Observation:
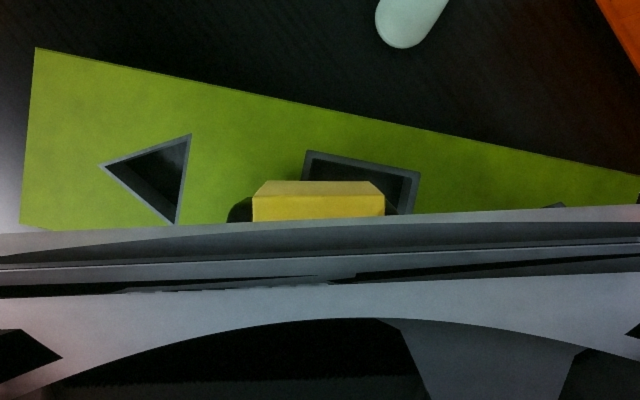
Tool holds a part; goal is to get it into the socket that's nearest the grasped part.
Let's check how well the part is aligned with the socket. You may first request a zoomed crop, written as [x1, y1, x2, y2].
[150, 80, 470, 400]
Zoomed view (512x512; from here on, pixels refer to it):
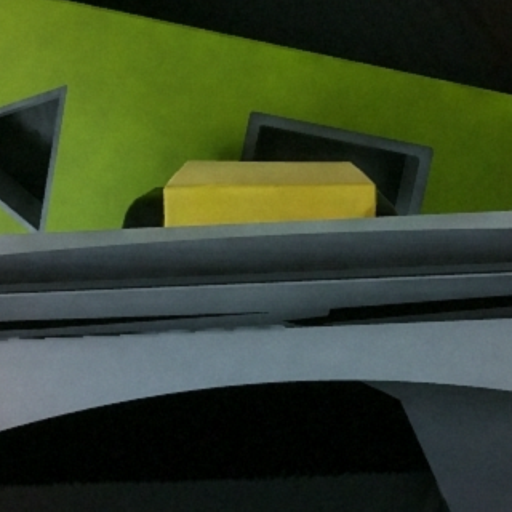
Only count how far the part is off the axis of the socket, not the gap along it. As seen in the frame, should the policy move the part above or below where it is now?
Above
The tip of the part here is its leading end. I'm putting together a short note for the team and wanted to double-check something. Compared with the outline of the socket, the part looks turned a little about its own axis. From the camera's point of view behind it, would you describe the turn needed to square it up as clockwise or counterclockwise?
Clockwise
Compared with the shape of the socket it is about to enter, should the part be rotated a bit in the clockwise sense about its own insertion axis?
Yes
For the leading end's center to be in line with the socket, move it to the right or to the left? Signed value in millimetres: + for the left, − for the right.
-11.3
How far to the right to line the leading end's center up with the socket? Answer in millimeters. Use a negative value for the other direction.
11.3
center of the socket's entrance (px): [324, 219]
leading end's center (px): [270, 241]
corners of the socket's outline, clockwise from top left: [260, 123], [424, 157], [386, 311], [227, 279]
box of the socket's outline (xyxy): [227, 123, 424, 311]
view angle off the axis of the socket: 13°
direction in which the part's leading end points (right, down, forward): [-0.01, -0.16, 0.99]
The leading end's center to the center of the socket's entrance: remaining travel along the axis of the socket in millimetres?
Can't tell exactly when looking along the axis: roughly 0 to 12 mm. A look from the side would help.
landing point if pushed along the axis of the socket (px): [270, 234]
